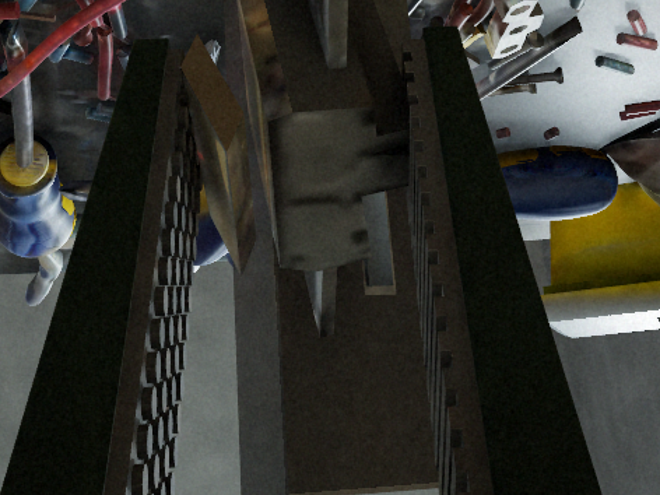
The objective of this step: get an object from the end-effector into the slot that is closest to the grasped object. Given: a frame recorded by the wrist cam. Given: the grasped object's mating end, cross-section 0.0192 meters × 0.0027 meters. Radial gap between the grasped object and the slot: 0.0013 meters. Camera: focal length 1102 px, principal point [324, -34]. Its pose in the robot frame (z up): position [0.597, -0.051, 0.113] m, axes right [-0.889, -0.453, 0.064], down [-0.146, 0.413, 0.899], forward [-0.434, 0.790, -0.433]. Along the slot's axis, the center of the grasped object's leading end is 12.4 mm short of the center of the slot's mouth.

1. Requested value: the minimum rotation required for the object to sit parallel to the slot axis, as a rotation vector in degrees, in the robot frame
[-23, -5, -13]
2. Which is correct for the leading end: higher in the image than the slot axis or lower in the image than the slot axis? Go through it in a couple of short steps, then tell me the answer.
Leading end at [314, 288], slot at [374, 227]
Gap along the axis ≈ 12.4 mm
Pushed straight in, it lands at [297, 301]
Its miss has a component of 78.9 px down in the image
Scale that way ≈ 5.47 px/mm
Offset = 78.9 / 5.47 = 14.4 mm
=> Lower
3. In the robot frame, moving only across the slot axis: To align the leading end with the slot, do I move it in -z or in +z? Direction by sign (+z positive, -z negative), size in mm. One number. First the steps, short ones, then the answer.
Move right ≈ 15.0 mm, along [-0.98, -0.20, 0.07]
Move down in the image ≈ -14.4 mm, along [0.07, 0.01, 1.00]
z: 15.0 × 0.07 + -14.4 × 1.0 = -13.4 mm
=> -13.4
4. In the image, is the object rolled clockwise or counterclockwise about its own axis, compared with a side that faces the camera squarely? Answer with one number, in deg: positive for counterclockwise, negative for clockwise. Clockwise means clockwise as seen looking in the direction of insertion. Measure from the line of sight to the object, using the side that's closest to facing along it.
11
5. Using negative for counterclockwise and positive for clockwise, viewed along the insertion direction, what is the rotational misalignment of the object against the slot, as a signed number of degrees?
-5°
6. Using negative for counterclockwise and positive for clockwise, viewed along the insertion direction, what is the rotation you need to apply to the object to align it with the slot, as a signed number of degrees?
+5°
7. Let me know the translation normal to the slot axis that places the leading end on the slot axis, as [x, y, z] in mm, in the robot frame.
[-15.6, -3.2, -13.4]
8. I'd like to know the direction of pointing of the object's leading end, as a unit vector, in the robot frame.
[-0.40, 0.83, 0.39]
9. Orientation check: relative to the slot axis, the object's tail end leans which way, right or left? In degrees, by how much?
Left, 15°
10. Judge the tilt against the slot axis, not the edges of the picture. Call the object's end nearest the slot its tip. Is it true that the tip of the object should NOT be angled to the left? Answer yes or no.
no
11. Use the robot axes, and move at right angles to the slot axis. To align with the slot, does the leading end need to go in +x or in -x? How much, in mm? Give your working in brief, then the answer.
Move right ≈ 15.0 mm, along [-0.98, -0.20, 0.07]
Move down in the image ≈ -14.4 mm, along [0.07, 0.01, 1.00]
x: 15.0 × -0.98 + -14.4 × 0.07 = -15.7 mm
=> -x, 15.7 mm
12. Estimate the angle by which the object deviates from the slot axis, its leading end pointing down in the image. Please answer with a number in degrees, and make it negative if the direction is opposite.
22
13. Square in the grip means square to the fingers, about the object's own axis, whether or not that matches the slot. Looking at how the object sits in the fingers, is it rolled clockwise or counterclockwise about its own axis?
Counterclockwise
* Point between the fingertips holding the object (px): [299, 111]
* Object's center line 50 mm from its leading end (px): [311, 90]
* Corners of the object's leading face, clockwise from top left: [297, 245], [310, 242], [333, 335], [320, 338]
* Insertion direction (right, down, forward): [-0.27, 0.43, 0.86]
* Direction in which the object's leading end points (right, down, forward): [0.01, 0.75, 0.66]
